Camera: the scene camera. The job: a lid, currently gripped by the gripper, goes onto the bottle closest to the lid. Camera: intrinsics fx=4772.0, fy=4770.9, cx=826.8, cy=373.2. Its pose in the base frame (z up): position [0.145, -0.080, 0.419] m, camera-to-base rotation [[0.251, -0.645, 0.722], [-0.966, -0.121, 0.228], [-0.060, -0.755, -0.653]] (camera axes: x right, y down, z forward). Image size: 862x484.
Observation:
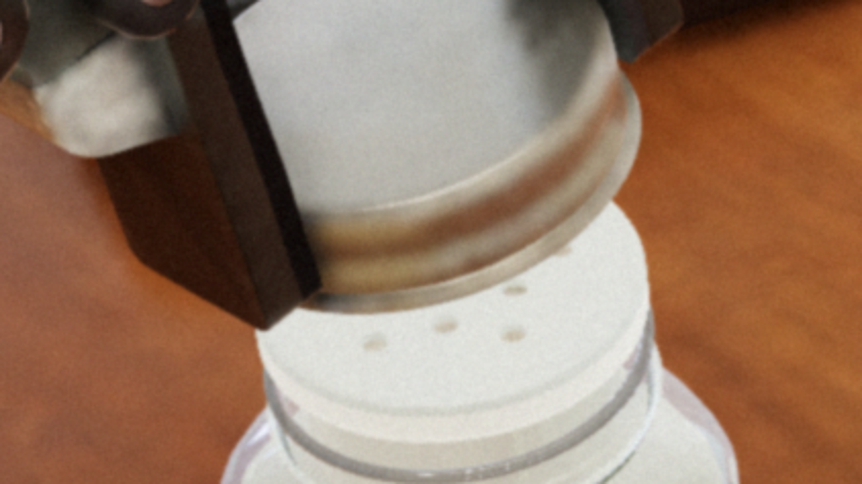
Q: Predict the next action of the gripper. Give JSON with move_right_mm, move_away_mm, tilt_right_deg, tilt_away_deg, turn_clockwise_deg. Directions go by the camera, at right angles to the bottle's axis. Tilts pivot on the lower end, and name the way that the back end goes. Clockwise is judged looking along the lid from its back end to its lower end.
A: {"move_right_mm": 1.3, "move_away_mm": 1.6, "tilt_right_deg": 7, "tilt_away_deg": -1, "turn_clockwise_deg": 0}
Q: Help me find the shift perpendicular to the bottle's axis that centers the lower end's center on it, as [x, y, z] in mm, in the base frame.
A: [2.0, -0.6, 0.0]
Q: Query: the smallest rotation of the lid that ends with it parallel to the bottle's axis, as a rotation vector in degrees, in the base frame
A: [7, 2, 0]
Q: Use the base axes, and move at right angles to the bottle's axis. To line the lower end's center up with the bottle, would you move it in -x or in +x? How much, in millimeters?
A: +x, 2 mm
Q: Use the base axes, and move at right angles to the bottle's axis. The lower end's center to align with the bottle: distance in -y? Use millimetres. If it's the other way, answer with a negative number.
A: 1
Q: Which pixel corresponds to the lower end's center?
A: (418, 166)
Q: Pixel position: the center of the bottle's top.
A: (448, 276)
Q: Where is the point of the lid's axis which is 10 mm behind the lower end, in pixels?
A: (394, 87)
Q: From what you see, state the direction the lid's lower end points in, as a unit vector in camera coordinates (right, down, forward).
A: [0.18, 0.74, 0.65]
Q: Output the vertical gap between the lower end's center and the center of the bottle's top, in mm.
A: 15 mm
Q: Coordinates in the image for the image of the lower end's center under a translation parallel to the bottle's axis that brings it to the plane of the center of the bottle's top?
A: (436, 288)
